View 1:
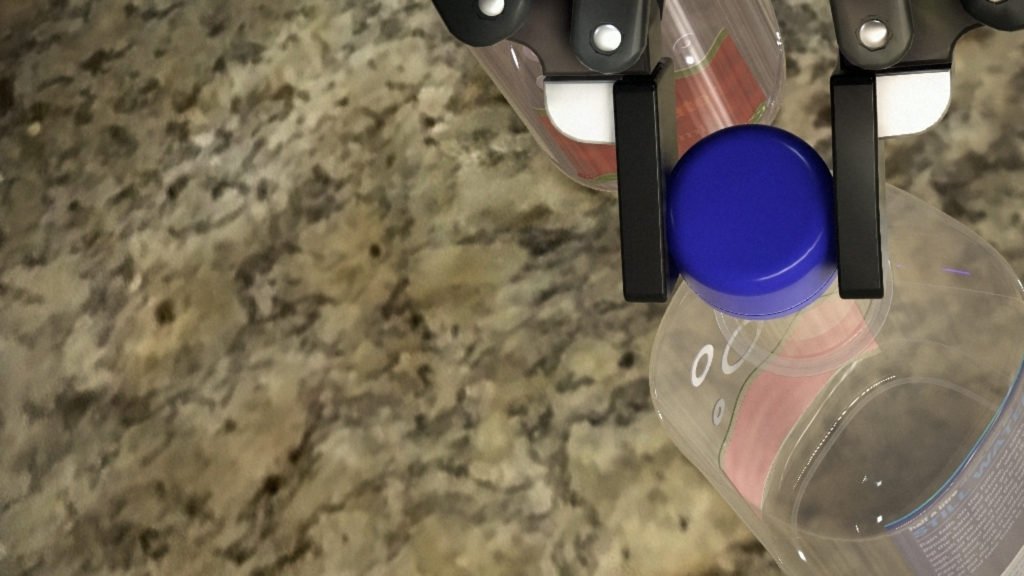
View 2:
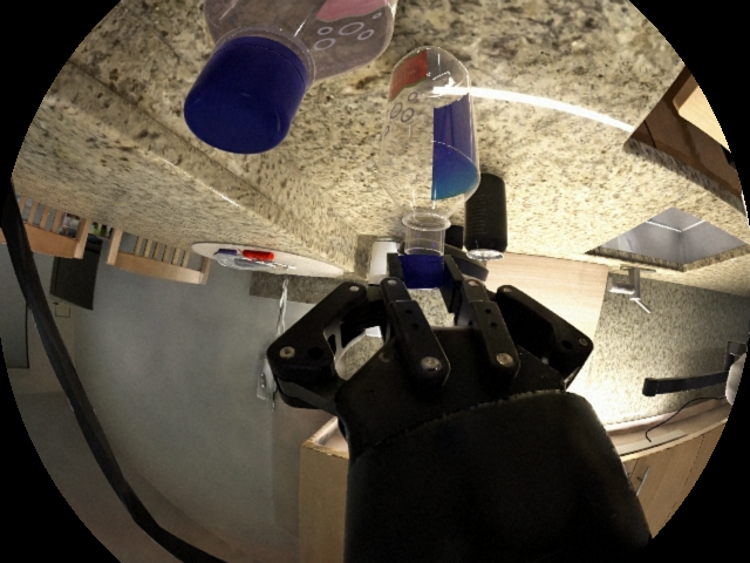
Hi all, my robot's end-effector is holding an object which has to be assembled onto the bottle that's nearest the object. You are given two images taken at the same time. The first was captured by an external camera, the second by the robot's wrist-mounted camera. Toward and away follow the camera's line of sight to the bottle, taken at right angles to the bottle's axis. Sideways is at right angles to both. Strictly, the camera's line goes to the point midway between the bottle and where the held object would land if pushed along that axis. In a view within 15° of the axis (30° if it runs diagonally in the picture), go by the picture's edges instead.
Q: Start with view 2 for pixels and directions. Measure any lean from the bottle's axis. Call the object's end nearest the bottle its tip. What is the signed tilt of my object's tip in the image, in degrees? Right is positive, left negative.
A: -4°
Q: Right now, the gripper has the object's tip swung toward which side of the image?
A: Left
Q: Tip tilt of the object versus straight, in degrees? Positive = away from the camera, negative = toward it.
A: -7°
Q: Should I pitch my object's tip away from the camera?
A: Yes.
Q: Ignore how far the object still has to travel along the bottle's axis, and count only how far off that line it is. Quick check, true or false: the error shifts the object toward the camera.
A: True
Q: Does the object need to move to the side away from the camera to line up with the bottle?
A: Yes
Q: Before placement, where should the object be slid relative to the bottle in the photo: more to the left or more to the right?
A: It should be slid more to the right.
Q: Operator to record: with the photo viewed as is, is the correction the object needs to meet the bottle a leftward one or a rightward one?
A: Rightward
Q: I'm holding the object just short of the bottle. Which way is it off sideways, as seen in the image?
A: Left.
